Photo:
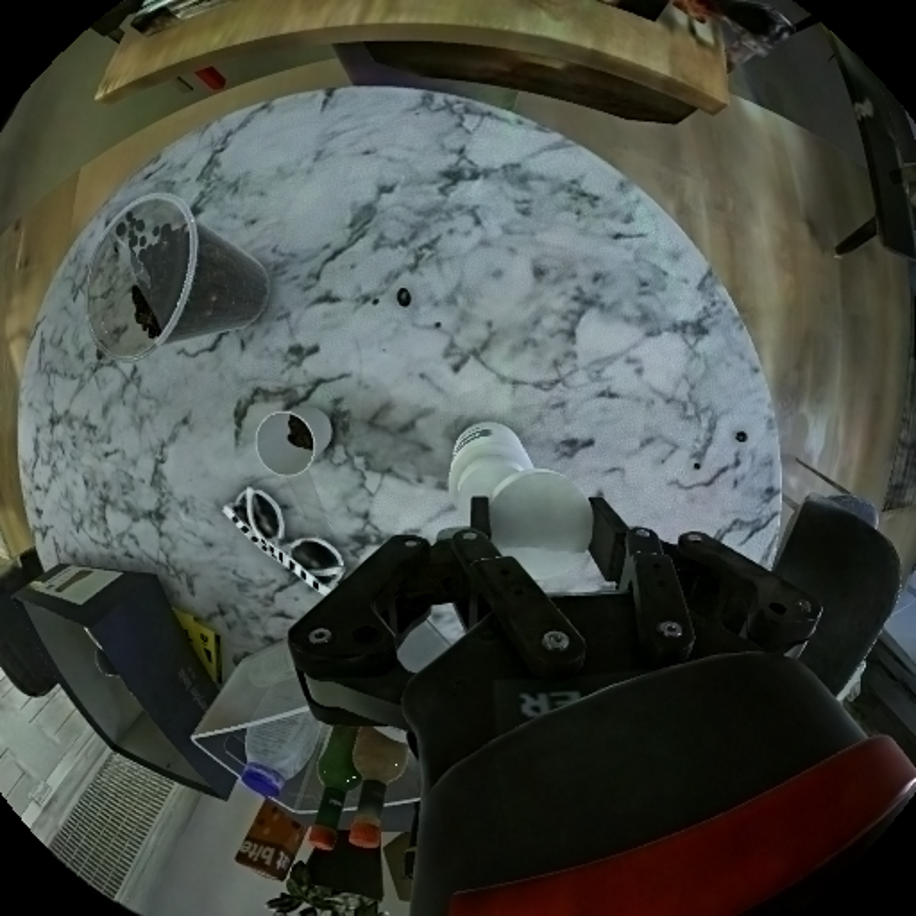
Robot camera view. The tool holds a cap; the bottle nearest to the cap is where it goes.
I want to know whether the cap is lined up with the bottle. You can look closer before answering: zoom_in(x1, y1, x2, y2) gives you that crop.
zoom_in(430, 330, 680, 580)
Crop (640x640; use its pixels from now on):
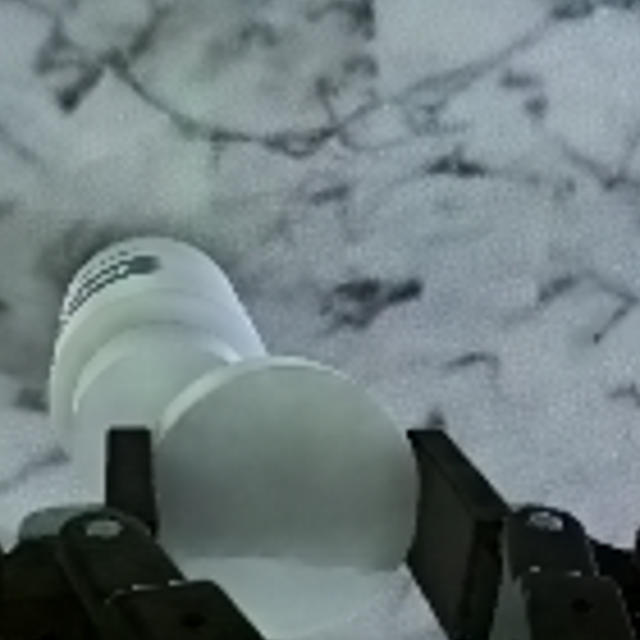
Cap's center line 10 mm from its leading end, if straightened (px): (280, 514)

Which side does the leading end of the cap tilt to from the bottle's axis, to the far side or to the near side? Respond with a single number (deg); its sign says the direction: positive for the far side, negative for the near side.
10

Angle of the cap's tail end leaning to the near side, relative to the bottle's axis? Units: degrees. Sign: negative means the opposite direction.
10
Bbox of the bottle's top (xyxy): [70, 344, 266, 525]
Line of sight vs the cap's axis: 17 deg
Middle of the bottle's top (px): (169, 438)

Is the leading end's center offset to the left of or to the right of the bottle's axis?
Right

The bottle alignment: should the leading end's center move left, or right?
Left
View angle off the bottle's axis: 22 deg
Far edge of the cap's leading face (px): (301, 608)
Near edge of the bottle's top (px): (143, 347)
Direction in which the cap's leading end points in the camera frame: [0.03, -0.09, 1.00]
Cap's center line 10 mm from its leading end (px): (281, 504)

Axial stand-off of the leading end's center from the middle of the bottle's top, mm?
Hard to tell from this far: probably 22 to 44 mm. A closer look would settle it.
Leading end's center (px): (271, 489)
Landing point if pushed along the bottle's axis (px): (245, 418)
